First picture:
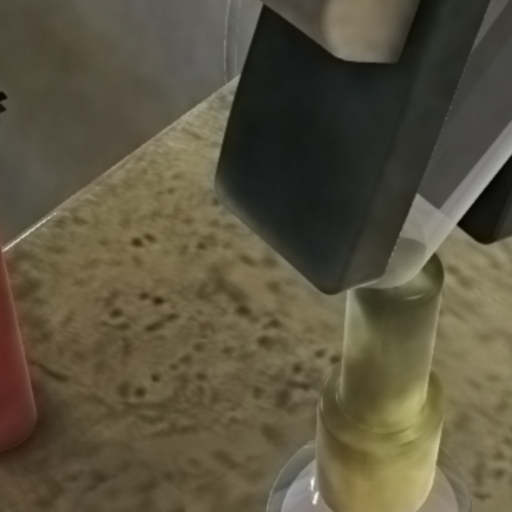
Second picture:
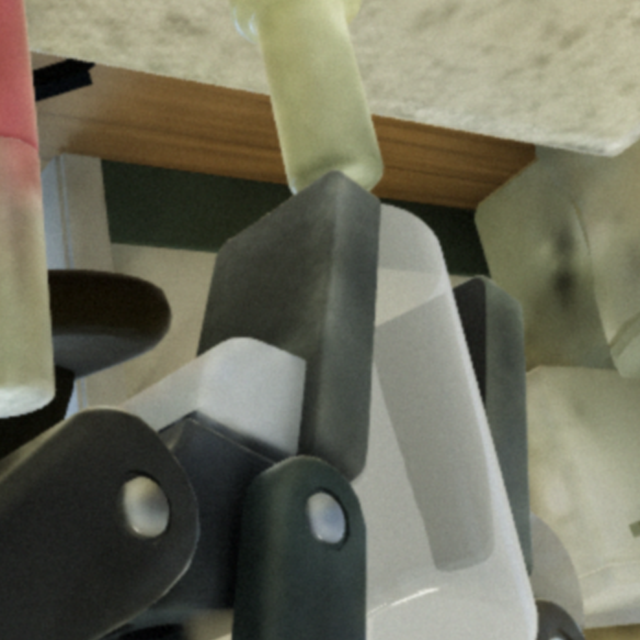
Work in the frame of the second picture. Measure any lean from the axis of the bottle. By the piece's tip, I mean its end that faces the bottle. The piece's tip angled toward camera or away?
away
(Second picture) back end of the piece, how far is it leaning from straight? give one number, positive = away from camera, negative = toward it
-26°
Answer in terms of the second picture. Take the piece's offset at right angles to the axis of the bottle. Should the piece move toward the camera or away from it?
toward
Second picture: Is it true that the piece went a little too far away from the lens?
Yes
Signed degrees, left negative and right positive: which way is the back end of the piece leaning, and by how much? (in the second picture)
-2°
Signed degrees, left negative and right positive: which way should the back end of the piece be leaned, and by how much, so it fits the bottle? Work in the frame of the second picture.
+2°
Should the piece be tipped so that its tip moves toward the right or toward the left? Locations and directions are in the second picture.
Its tip should move toward the left.
